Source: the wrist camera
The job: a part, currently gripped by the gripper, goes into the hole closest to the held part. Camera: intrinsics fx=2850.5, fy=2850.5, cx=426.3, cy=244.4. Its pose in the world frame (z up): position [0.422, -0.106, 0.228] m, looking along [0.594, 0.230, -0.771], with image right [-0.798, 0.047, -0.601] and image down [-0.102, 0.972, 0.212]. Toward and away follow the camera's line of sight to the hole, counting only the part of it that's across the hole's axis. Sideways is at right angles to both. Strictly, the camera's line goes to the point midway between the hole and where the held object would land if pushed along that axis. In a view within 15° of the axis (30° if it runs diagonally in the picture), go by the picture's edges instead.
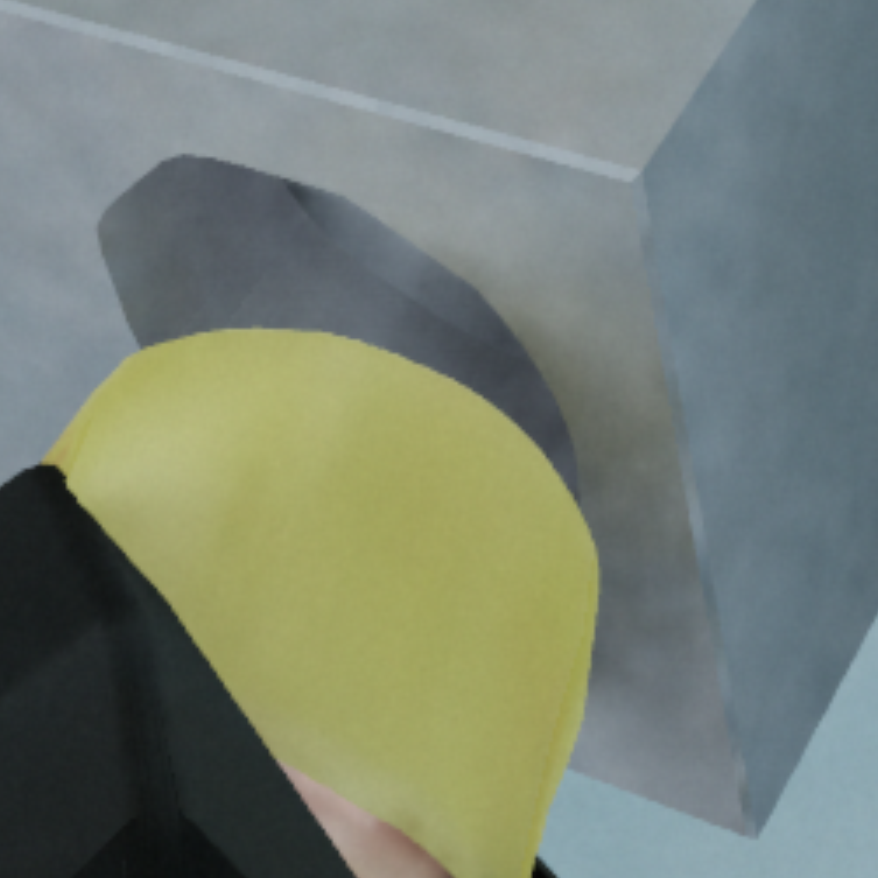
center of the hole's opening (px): [340, 369]
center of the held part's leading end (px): [346, 482]
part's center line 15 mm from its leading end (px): [281, 666]
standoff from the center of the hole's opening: 1.04 cm
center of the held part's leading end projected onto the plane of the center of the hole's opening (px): [423, 371]
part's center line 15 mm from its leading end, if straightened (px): [227, 655]
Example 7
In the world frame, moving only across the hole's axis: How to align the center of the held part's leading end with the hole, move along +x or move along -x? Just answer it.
+x
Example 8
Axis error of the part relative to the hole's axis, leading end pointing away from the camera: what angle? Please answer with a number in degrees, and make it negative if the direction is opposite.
8.5
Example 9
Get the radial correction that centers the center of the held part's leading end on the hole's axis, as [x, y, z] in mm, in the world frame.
[7.9, 1.2, -0.7]
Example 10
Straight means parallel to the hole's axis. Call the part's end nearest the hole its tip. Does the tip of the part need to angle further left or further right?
Further right
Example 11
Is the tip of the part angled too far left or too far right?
Too far left
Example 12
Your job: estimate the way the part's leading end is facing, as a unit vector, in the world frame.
[0.25, -0.54, -0.80]
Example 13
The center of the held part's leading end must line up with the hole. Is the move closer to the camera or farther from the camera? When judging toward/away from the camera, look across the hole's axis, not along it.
farther
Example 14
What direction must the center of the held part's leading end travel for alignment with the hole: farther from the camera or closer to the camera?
farther
